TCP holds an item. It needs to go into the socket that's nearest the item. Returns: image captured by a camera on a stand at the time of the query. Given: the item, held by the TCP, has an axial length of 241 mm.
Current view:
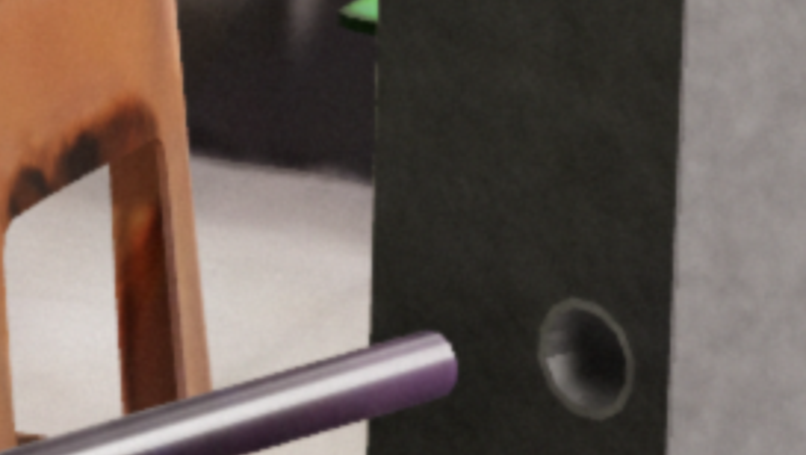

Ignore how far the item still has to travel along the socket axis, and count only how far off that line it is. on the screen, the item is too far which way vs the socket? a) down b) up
b

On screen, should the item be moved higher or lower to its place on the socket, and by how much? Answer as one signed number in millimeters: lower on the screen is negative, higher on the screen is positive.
-4.5 mm

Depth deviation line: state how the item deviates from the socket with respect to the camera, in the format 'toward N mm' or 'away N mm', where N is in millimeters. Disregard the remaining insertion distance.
away 5.9 mm

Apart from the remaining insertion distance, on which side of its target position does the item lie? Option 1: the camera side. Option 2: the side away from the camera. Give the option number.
2

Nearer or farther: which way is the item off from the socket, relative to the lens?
Farther
